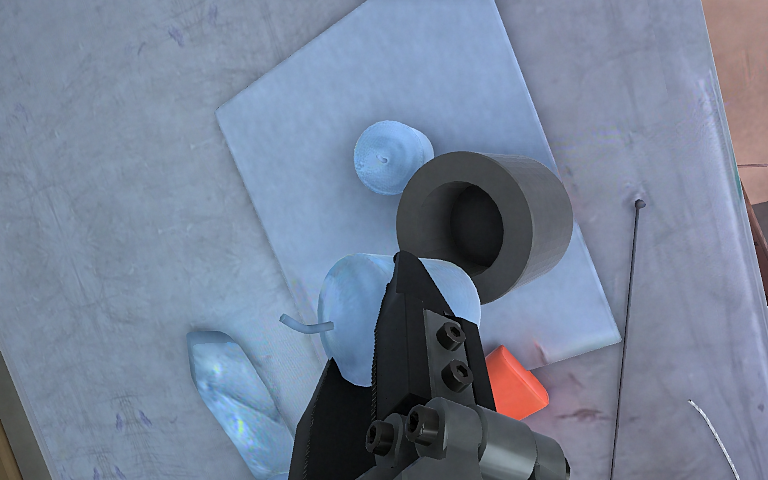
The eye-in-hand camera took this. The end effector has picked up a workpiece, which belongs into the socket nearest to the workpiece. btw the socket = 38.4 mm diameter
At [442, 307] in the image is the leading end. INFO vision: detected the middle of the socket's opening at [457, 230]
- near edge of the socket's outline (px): [500, 213]
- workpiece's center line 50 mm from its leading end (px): [328, 322]
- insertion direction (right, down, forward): [0.62, -0.11, 0.78]
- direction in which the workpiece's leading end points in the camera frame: [0.72, 0.02, 0.70]
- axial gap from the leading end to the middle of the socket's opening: 24 mm
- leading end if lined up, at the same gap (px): [424, 236]
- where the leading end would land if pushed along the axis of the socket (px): [474, 293]
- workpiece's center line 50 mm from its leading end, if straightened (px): [345, 351]

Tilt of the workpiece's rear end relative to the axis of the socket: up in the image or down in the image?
up

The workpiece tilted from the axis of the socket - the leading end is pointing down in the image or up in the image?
down

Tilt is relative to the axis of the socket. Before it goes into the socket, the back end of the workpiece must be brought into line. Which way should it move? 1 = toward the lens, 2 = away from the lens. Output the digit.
1

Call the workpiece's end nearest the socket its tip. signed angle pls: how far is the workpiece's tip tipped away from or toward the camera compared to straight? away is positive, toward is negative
-5°
